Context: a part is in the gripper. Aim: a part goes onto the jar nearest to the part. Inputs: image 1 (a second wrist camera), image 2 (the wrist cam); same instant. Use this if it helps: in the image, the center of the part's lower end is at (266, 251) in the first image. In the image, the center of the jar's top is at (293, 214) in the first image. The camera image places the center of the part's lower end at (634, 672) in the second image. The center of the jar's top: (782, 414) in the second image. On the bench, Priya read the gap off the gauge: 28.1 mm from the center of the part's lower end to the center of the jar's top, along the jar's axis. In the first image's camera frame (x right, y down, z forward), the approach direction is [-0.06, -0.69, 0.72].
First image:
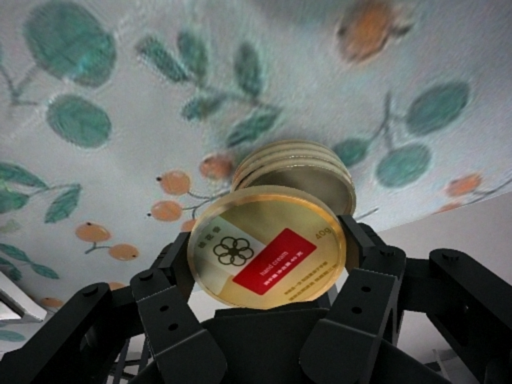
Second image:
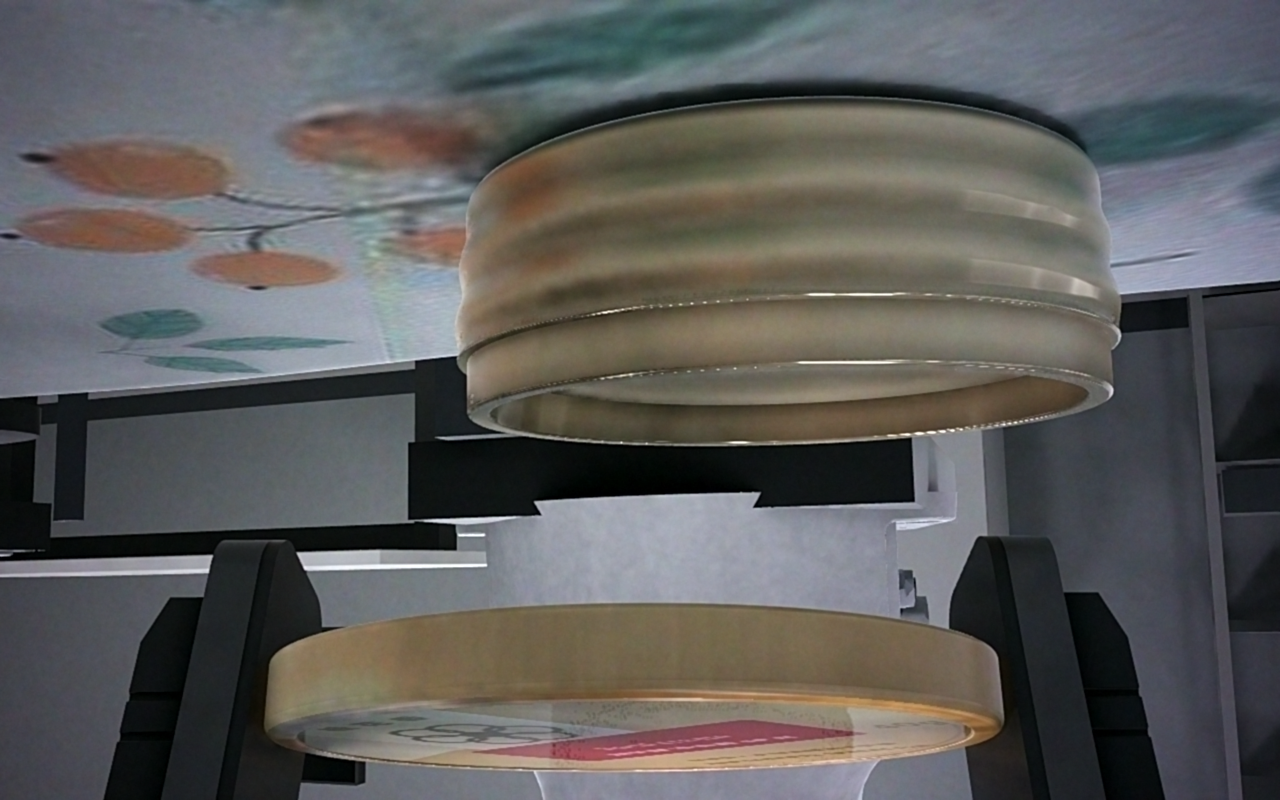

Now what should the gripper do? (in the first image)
Tilt the part's rear end 13° farther from the camera, pivoting on its leading end. Move the part 17.1 mm right and 8.2 mm farther from the camera. Then push it straight on.
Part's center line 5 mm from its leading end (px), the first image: (267, 258)
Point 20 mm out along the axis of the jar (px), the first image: (299, 242)
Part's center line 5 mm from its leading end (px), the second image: (634, 720)
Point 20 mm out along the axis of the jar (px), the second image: (788, 590)
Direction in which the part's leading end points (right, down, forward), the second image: [-0.01, -0.94, 0.35]
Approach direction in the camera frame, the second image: [-0.02, -0.99, 0.13]
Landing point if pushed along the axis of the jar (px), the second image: (629, 409)
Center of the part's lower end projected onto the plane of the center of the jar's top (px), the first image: (262, 209)
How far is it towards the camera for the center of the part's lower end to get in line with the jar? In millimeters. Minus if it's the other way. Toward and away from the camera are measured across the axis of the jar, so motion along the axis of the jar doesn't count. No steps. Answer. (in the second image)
-8.4
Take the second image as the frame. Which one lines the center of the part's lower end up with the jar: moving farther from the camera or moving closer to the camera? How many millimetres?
Farther, 8.4 mm
